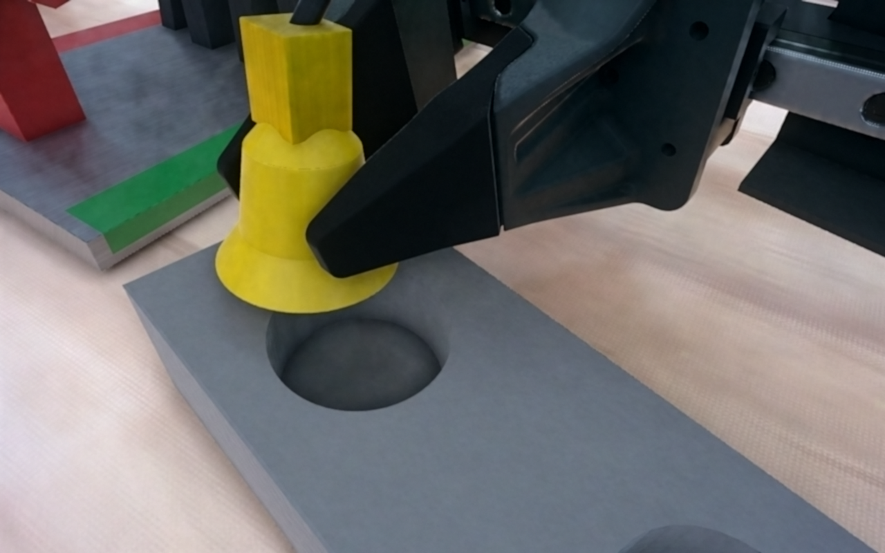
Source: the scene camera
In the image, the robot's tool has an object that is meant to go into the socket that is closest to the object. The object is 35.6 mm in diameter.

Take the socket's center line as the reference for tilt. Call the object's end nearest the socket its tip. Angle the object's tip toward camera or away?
away

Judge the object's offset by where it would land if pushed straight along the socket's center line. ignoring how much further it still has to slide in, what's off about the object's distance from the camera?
it's too far

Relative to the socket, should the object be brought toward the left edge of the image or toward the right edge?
It should be brought toward the right edge.

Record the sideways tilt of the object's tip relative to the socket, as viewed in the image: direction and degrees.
Left, 2°

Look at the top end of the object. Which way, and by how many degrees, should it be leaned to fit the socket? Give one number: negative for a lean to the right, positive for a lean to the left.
+2°

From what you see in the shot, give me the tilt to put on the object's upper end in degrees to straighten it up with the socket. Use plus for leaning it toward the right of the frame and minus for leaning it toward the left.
-2°
